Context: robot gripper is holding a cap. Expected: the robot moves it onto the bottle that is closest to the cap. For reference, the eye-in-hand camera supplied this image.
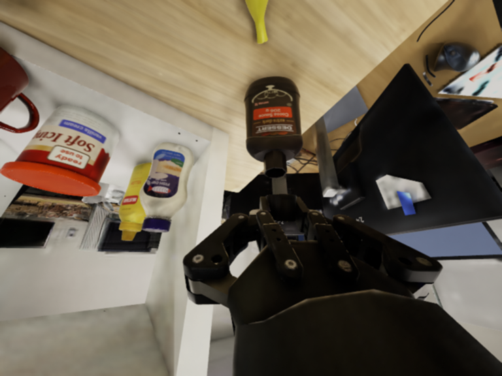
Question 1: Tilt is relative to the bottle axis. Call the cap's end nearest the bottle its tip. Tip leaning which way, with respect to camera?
Toward the camera.
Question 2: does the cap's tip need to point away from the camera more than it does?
yes
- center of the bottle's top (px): (275, 173)
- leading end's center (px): (280, 196)
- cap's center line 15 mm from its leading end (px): (281, 210)
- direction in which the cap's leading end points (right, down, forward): [0.01, -0.98, 0.18]
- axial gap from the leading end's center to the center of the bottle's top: 28 mm
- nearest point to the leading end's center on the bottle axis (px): (276, 196)
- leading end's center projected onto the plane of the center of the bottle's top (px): (279, 173)
